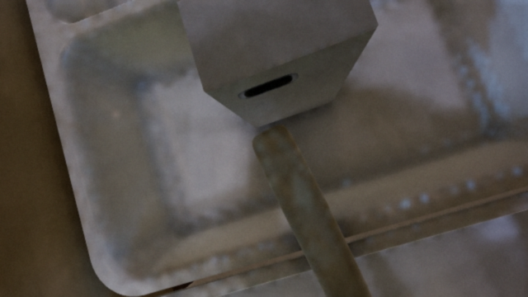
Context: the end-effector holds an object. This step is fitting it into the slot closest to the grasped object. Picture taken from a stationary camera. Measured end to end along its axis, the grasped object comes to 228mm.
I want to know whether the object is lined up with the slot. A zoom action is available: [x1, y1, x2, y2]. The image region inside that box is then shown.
[140, 40, 390, 290]
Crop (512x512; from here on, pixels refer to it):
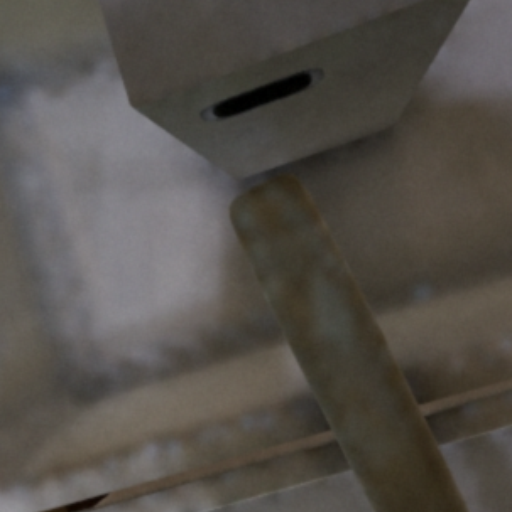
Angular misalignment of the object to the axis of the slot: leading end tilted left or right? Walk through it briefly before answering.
Leading end at [258, 185]
50 mm back along its center line: [397, 464]
If it were straight, that would be at [348, 463]
The difference has a component of 45.6 px right
At about 6.22 px/mm, that's 45.6 / 6.22 = 7.3 mm
Its rear end leans asin(7.3 / 50) = 8° that way, so its leading end points left
=> Left
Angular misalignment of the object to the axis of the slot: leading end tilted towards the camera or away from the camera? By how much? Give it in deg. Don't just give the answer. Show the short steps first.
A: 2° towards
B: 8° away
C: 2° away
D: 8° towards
If it were straight, the object would be seen about 81° from end-on
It's seen about 73° from end-on
Its rear end leans 81 - 73 = 8° towards the camera, so its leading end points away from the camera
=> B
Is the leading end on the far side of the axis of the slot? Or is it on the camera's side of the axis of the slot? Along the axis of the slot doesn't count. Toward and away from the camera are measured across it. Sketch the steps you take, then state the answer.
Leading end at [258, 185], slot at [261, 96]
Gap along the axis ≈ 12.8 mm
Pushed straight in, it lands at [237, 119]
Its miss has a component of 13.4 px away from the camera
Scale that way ≈ 1.85 px/mm
Offset = 13.4 / 1.85 = 7.2 mm
=> Far side
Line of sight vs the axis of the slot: 71°
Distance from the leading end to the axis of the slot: 8.9 mm
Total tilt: 12°
